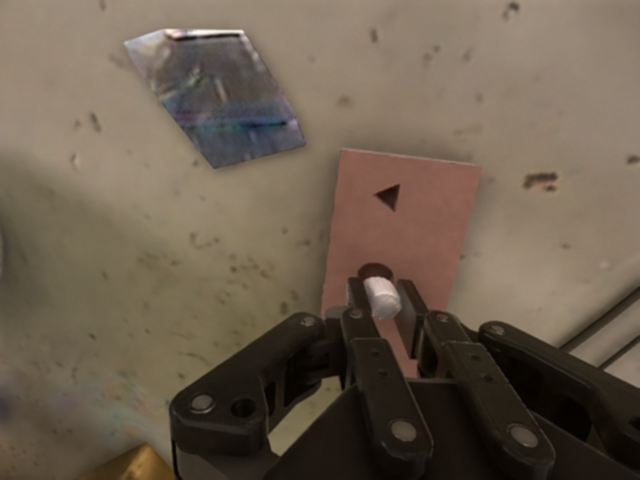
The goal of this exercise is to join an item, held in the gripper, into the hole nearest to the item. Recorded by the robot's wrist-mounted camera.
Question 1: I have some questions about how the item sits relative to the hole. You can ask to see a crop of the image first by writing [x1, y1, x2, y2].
[340, 230, 440, 330]
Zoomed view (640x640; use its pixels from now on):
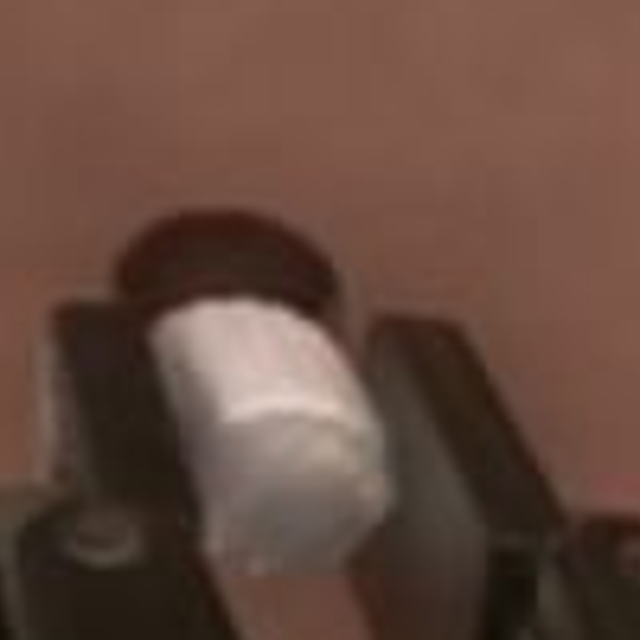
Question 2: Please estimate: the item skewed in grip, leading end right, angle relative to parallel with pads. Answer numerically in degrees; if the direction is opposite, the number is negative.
-4
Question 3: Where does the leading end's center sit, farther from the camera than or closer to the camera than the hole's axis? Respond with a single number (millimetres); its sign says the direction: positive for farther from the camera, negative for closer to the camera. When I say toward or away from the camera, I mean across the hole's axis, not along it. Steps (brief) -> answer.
Leading end at [230, 392], hole at [224, 304]
Gap along the axis ≈ 18.4 mm
Pushed straight in, it lands at [224, 300]
Its miss has a component of 3.6 px closer to the camera
Scale that way ≈ 10.66 px/mm
Offset = 3.6 / 10.66 = 0.3 mm
=> -0.3
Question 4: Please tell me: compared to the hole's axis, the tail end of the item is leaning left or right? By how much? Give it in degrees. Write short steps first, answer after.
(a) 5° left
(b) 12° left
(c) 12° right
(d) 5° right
Leading end at [230, 392]
10 mm back along its center line: [262, 450]
If it were straight, that would be at [234, 450]
The difference has a component of 28.1 px right
At about 13.59 px/mm, that's 28.1 / 13.59 = 2.1 mm
Its tail end leans asin(2.1 / 10) = 12° that way, so its leading end points left
=> c
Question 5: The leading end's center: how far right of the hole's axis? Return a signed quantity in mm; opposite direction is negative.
0.0
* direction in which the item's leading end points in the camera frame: [-0.08, -0.29, 0.95]
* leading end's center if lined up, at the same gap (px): [230, 396]
